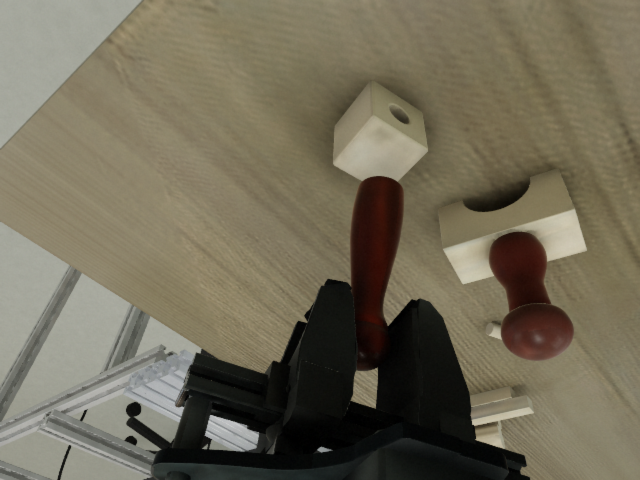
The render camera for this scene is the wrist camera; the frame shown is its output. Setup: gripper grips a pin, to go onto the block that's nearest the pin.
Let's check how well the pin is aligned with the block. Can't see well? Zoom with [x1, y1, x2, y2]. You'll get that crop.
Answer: [230, 40, 520, 330]
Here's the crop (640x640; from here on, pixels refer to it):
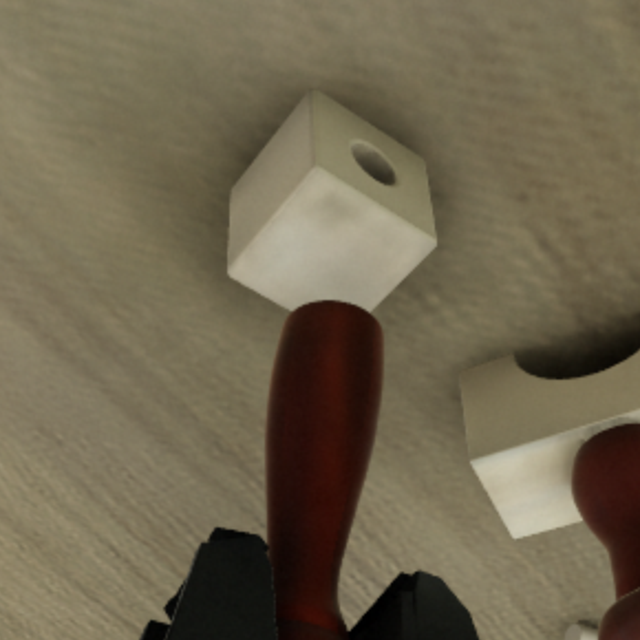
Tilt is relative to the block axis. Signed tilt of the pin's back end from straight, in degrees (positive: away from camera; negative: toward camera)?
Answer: +11°
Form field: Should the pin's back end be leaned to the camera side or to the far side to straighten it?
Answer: The back end should be leaned 11° to the camera side.
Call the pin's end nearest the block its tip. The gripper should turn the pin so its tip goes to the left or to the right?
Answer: So the tip goes to the left.
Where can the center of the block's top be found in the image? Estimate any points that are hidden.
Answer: (330, 262)
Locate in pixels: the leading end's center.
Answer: (333, 331)
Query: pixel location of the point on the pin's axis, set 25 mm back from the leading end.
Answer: (317, 449)
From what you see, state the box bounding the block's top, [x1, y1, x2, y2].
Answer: [224, 168, 440, 344]
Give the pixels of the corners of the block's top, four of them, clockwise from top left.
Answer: (315, 168), (440, 246), (342, 344), (224, 277)
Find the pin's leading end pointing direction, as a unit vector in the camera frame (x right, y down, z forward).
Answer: [0.16, -0.82, 0.54]
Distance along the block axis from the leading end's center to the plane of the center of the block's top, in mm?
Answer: 20.4 mm
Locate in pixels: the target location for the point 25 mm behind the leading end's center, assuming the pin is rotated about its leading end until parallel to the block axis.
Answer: (333, 431)
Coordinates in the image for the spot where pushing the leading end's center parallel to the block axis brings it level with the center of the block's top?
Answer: (332, 262)
